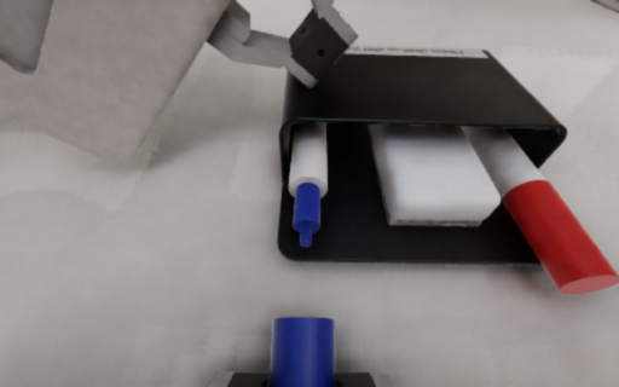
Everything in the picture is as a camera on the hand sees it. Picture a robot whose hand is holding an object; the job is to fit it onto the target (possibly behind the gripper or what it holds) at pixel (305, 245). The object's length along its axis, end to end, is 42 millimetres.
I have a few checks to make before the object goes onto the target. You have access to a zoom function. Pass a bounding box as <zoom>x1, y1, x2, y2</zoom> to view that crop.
<zoom>170, 147, 410, 387</zoom>
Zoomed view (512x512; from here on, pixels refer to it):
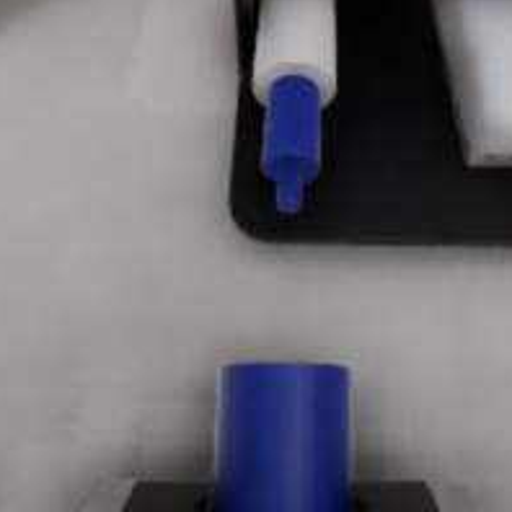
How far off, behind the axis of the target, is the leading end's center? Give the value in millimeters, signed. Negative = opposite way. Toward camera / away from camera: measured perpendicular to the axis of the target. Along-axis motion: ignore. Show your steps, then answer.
Leading end at [284, 369], target at [289, 209]
Gap along the axis ≈ 27.1 mm
Pushed straight on, it lands at [288, 203]
Its miss has a component of 5.6 px toward the viewer
Scale that way ≈ 2.87 px/mm
Offset = 5.6 / 2.87 = 2.0 mm
Final answer: -2.0
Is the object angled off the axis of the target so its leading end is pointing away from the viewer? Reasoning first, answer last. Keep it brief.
If it were straight, the object would be seen about 75° from end-on
It's seen about 85° from end-on
Its back end leans 85 - 75 = 10° away from the viewer, so its leading end points toward the viewer
Final answer: no
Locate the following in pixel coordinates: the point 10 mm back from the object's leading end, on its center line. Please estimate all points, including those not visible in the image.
[283, 451]
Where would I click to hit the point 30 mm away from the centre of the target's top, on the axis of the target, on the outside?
[285, 395]
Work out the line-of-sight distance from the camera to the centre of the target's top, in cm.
10.4 cm
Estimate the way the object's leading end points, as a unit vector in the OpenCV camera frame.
[0.01, -0.86, 0.50]
